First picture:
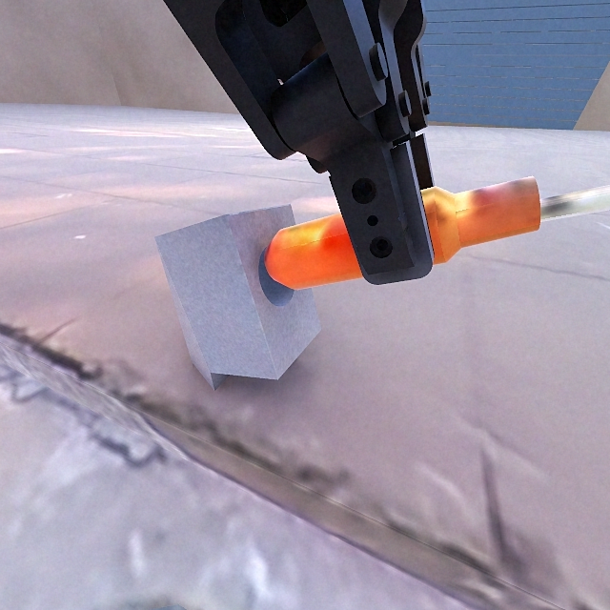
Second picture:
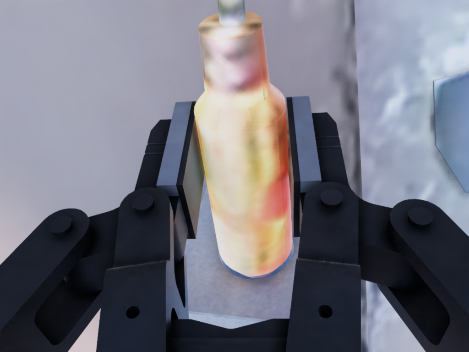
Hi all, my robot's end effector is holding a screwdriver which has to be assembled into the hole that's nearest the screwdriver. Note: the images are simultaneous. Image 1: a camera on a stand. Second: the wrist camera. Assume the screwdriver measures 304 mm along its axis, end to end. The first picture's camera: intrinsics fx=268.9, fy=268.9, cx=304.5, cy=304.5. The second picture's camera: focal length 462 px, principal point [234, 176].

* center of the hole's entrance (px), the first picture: [278, 275]
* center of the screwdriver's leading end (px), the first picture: [276, 262]
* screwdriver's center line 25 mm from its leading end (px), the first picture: [321, 253]
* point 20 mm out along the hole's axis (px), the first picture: [313, 271]
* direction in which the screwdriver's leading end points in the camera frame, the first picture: [-0.83, 0.08, 0.55]
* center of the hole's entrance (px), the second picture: [256, 247]
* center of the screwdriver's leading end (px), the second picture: [256, 257]
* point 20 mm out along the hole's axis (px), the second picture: [251, 212]
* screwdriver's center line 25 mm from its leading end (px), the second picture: [252, 215]
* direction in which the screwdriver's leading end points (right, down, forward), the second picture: [0.10, 0.73, 0.68]
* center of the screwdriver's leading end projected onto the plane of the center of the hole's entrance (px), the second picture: [257, 261]
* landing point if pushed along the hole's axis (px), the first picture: [272, 263]
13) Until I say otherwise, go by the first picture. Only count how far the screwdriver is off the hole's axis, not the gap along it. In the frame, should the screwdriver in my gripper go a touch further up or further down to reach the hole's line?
down
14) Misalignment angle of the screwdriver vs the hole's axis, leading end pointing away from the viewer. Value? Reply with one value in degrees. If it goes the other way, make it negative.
3
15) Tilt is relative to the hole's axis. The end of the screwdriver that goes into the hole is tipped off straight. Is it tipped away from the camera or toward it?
away
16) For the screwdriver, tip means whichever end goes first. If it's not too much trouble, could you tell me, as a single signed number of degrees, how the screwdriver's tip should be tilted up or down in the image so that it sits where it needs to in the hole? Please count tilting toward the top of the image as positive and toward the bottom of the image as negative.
+2°
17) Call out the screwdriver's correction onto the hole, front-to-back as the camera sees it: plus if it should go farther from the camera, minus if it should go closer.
+3.0 mm
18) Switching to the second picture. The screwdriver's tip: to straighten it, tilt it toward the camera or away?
Toward, by 3°.
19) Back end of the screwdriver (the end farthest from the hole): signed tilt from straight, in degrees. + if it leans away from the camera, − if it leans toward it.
-3°
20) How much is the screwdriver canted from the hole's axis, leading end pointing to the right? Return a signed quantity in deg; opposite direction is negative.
-1
